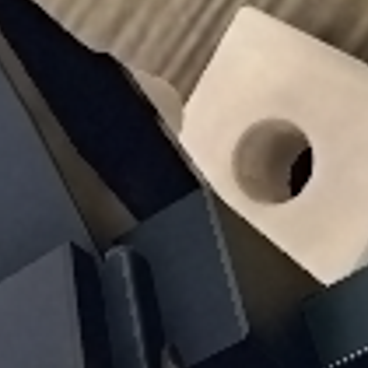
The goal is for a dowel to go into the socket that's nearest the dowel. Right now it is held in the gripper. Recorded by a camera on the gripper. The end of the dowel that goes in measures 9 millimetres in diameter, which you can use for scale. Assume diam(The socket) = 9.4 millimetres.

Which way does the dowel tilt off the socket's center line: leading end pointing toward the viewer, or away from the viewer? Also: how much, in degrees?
Away, 4°
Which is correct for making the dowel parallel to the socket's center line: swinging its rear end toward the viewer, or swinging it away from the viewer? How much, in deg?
Away, 4°
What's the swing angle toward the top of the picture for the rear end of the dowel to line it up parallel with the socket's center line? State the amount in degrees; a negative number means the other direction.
1
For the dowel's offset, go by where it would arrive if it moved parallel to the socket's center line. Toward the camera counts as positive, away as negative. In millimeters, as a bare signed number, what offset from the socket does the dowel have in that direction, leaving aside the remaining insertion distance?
-4.1
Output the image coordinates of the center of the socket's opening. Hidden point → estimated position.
[270, 160]
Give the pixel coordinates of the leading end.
[146, 118]
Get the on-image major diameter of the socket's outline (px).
86 px
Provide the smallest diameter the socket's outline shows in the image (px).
79 px
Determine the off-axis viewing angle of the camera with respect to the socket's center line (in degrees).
28°
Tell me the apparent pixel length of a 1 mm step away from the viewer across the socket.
8.0
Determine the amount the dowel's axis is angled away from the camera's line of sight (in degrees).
30°
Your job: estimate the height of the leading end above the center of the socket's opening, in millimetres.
20.4 mm
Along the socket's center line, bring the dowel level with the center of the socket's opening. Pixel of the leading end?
[239, 153]
